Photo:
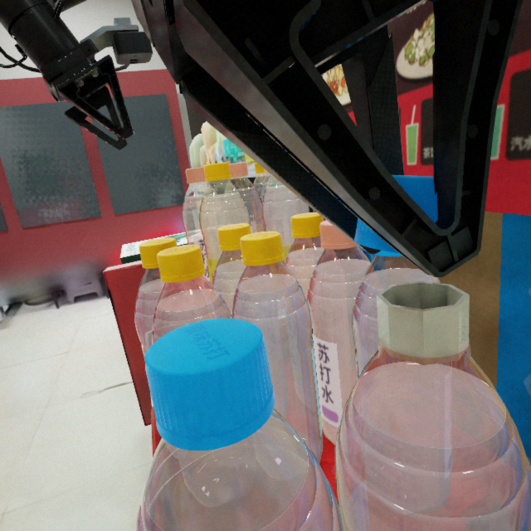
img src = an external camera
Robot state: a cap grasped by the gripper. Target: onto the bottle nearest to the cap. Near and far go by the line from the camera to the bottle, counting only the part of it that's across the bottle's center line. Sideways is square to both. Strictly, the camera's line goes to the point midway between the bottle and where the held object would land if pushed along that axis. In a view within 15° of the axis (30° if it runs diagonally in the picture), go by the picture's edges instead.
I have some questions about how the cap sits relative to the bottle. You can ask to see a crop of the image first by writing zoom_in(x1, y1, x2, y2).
zoom_in(290, 130, 510, 350)
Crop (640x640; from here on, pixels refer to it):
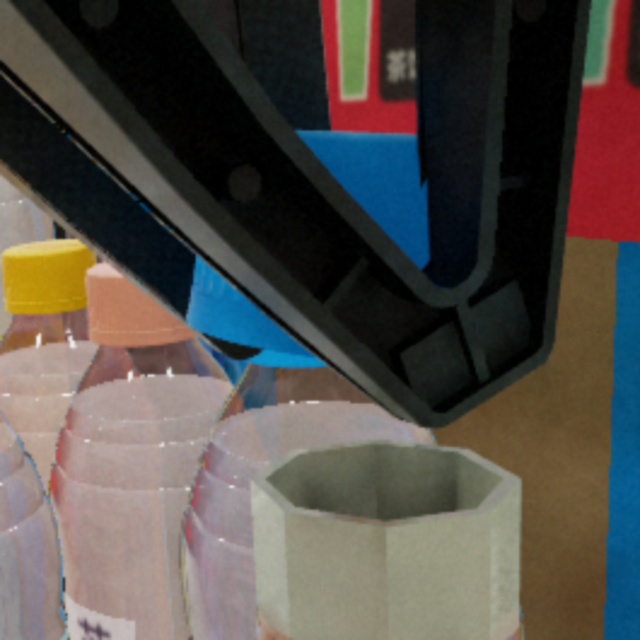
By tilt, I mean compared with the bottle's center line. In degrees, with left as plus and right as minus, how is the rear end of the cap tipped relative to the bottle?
-9°
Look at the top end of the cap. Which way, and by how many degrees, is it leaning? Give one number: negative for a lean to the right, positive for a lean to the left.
-9°
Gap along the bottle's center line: 1.55 cm
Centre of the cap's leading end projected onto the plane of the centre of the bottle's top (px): (349, 477)
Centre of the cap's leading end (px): (344, 333)
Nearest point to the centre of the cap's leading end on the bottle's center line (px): (376, 332)
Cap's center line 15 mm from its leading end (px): (365, 182)
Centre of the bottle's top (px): (379, 478)
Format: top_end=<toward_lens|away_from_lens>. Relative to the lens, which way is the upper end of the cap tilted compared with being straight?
top_end=away_from_lens
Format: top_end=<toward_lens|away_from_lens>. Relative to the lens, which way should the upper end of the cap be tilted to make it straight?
top_end=toward_lens
